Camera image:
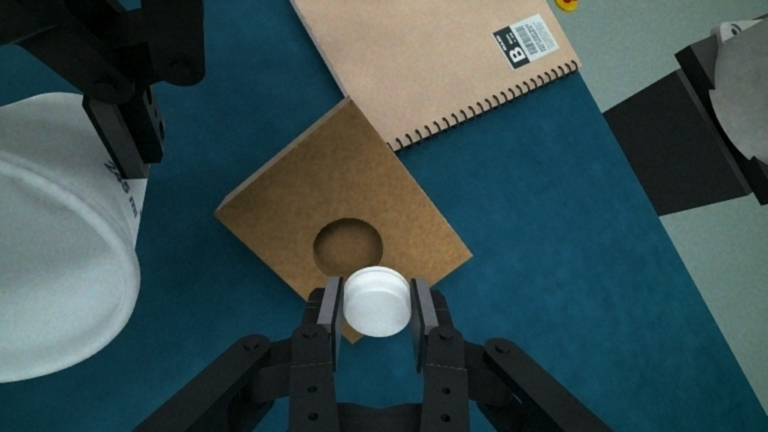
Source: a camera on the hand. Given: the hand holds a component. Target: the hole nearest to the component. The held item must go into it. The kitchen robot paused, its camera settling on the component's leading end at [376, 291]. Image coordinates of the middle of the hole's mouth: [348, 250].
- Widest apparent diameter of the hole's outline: 71 px
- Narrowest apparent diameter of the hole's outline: 63 px
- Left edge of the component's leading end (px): [343, 294]
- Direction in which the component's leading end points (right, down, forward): [-0.01, -0.50, 0.87]
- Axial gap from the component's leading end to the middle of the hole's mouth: 22.9 mm
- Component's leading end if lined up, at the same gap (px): [351, 273]
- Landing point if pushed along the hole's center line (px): [371, 268]
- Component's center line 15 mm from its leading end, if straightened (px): [380, 310]
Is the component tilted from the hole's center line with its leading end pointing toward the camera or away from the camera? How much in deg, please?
Toward, 8 degrees
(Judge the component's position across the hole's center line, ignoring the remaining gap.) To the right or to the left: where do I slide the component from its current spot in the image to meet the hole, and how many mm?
To the left, 10.1 mm
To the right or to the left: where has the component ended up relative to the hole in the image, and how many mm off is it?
To the right, 10.1 mm
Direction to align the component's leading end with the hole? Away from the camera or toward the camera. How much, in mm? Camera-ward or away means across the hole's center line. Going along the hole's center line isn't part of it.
Toward, 12.3 mm
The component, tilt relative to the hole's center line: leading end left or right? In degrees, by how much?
Right, 8 degrees
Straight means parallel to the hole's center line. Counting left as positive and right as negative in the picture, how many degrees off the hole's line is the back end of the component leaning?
8°
